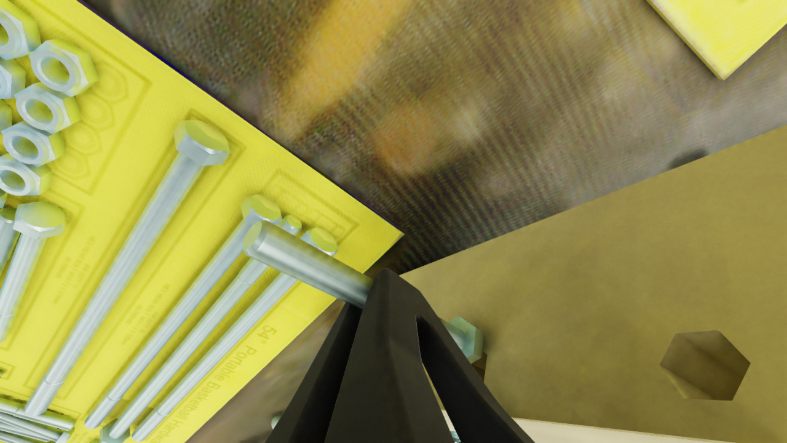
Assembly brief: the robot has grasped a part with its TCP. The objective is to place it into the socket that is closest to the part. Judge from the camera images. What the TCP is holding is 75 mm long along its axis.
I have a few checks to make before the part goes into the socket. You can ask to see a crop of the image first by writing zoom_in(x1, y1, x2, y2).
zoom_in(330, 180, 580, 430)
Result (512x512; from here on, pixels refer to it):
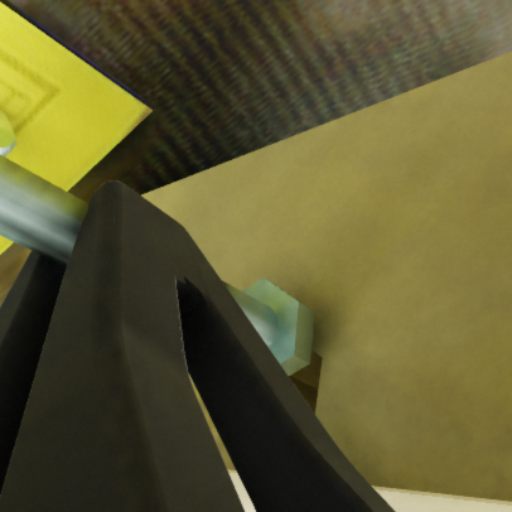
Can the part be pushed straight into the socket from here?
No. Swing the part's tail end 17 degrees further from the camera, pivoting on its leading end. Shift the part 5.9 mm toward the bottom of the picture and 2.5 mm nearer to the camera. Then push it straight in.
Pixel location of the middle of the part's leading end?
(276, 337)
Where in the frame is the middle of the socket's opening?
(285, 386)
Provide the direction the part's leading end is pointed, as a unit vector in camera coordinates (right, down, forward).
[0.65, 0.47, 0.60]
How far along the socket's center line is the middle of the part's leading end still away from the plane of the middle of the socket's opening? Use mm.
2.6 mm
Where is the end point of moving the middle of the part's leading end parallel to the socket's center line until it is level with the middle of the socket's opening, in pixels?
(289, 343)
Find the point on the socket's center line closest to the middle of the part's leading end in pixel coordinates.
(271, 380)
